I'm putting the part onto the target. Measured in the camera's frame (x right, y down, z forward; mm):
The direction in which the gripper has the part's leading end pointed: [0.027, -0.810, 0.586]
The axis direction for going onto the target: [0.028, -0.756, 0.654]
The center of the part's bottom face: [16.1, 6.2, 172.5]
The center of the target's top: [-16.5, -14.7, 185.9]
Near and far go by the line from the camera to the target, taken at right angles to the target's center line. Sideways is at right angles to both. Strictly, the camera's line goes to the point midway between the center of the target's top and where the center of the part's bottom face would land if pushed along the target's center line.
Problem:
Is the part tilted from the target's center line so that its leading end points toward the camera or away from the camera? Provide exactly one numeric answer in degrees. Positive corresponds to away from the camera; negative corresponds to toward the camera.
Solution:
-5
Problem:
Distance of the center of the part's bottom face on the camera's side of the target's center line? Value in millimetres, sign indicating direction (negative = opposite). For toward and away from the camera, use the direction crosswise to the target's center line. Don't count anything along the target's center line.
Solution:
-2.6
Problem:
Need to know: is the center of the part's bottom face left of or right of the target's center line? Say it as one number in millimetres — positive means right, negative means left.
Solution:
33.4
